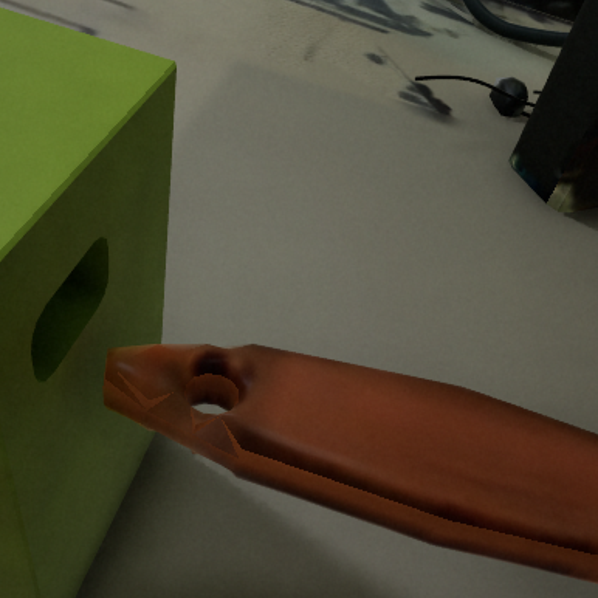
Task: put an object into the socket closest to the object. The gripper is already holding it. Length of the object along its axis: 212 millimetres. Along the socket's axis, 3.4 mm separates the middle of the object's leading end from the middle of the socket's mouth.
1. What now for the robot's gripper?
Shift the object 6.7 mm up in the image and 9.0 mm toward the camera. Then guide it straight in.
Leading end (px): (102, 364)
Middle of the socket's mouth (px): (73, 307)
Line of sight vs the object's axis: 73 deg
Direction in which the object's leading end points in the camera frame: [-0.96, -0.29, 0.00]
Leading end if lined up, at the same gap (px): (97, 314)
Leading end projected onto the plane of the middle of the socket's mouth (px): (80, 358)
